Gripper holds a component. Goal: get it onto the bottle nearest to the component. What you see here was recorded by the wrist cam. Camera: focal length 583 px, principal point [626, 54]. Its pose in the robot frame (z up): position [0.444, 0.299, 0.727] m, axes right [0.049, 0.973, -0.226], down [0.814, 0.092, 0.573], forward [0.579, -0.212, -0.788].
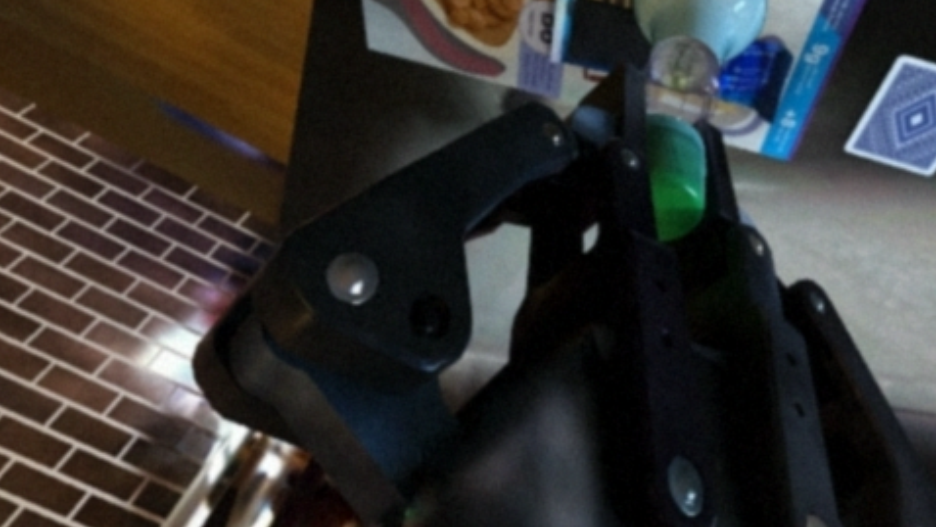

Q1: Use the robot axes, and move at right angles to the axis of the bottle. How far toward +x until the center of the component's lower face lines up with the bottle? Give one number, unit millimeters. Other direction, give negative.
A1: +0.3

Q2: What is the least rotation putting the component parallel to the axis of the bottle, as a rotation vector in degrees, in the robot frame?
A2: [9, -1, 0]

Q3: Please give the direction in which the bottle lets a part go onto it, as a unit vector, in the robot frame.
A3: [0.00, 0.00, -1.00]

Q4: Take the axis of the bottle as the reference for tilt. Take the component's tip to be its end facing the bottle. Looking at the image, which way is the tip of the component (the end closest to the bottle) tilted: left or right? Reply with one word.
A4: left

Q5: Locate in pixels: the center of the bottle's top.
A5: [667, 134]

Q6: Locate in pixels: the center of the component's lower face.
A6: [655, 149]

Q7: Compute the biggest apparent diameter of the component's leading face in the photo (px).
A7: 98

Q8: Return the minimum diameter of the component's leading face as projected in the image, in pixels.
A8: 69

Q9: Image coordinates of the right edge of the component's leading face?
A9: [703, 156]

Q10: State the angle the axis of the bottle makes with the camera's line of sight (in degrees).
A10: 44

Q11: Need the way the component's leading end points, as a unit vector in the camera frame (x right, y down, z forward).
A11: [0.08, -0.59, 0.80]

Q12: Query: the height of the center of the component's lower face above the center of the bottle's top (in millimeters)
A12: 6.2

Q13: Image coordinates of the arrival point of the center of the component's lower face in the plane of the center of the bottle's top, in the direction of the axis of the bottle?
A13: [659, 133]

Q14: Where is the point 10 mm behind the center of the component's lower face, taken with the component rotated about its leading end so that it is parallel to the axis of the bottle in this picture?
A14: [647, 177]
